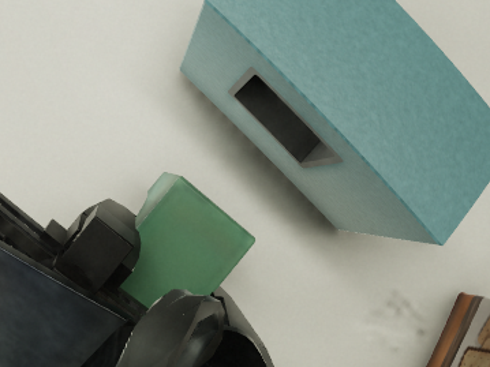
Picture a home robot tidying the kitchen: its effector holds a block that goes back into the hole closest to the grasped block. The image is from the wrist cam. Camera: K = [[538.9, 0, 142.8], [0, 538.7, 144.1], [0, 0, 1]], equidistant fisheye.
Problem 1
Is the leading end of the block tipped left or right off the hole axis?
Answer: left

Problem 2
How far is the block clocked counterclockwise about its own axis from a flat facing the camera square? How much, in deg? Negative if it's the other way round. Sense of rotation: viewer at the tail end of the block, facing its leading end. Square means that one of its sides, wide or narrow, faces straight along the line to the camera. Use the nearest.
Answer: -13.7

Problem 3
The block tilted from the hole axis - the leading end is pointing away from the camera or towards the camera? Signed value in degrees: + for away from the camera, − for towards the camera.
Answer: -0.7

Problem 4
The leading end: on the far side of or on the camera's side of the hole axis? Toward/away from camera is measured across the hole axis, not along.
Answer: far side

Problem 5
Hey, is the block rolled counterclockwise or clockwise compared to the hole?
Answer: clockwise
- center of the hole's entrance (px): x=280, y=123
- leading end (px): x=208, y=202
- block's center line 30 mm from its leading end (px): x=144, y=279
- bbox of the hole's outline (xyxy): [233, 73, 336, 163]
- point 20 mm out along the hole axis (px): x=236, y=169
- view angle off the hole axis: 73.6 degrees
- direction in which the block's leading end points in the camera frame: [0.64, -0.77, 0.08]
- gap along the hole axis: 33 mm
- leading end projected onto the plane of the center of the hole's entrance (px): x=280, y=127
